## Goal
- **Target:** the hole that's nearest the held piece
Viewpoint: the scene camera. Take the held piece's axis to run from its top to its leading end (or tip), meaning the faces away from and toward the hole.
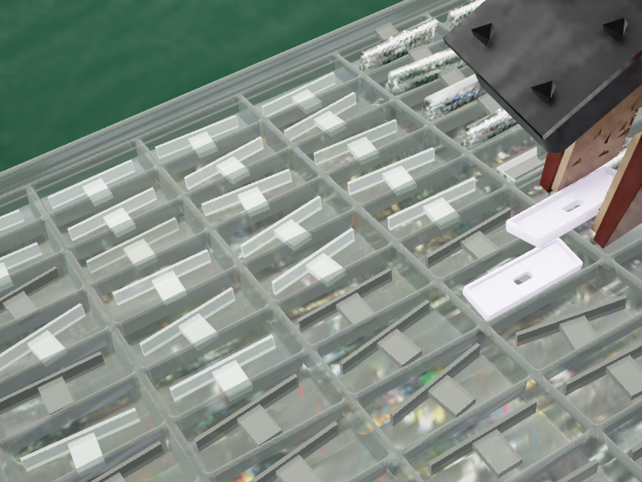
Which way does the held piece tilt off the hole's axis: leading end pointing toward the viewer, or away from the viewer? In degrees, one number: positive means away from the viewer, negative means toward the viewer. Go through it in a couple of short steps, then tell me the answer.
Leading end at [573, 211]
10 mm back along its center line: [572, 176]
If it were straight, that would be at [573, 179]
The difference has a component of 2.9 px away from the viewer
At about 2.48 px/mm, that's 2.9 / 2.48 = 1.2 mm
Its top leans asin(1.2 / 10) = 7° that way, so its leading end points toward the viewer
Answer: -7
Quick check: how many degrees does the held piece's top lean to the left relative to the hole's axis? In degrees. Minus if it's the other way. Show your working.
Leading end at [573, 211]
10 mm back along its center line: [572, 176]
If it were straight, that would be at [573, 179]
The difference has a component of 0.4 px to the left
At about 4.18 px/mm, that's 0.4 / 4.18 = 0.1 mm
Its top leans asin(0.1 / 10) = 1° that way, so its leading end points to the right
Answer: 1
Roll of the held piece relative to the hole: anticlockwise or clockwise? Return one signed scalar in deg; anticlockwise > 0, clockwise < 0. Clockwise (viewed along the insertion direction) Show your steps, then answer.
Across its leading end, its midline runs from [556, 202] to [591, 219]
Matched to the hole, that would run from [558, 201] to [589, 220]
So it's rolled about 7° anticlockwise
Answer: 7
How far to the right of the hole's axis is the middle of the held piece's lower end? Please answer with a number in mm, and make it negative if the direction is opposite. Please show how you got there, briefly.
Leading end at [573, 211], hole at [573, 313]
Gap along the axis ≈ 36.5 mm
Pushed straight in, it lands at [574, 314]
Its miss has a component of 1.5 px to the right
Scale that way ≈ 3.75 px/mm
Offset = 1.5 / 3.75 = 0.4 mm
Answer: 0.4
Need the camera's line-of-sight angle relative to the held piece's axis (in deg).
57°
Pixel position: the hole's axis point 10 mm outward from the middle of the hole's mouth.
[572, 286]
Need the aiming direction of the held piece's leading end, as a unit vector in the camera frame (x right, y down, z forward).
[0.15, 0.83, 0.54]
